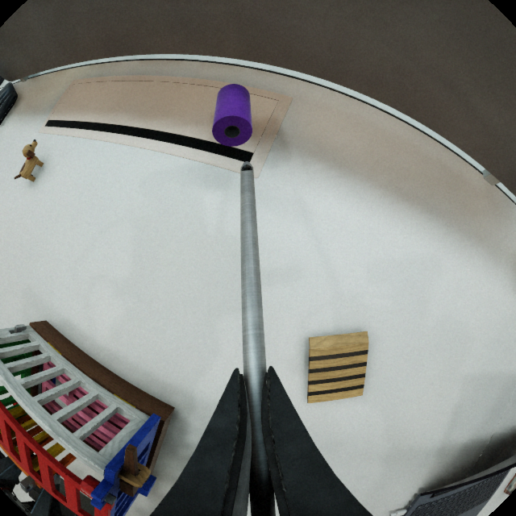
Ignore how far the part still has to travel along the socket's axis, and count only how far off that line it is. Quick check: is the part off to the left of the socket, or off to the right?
It's off to the right.

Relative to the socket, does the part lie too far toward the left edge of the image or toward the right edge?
It lies too far toward the right edge.

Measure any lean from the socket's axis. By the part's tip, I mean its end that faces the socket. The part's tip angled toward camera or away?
away

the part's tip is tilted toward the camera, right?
no

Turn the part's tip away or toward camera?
toward
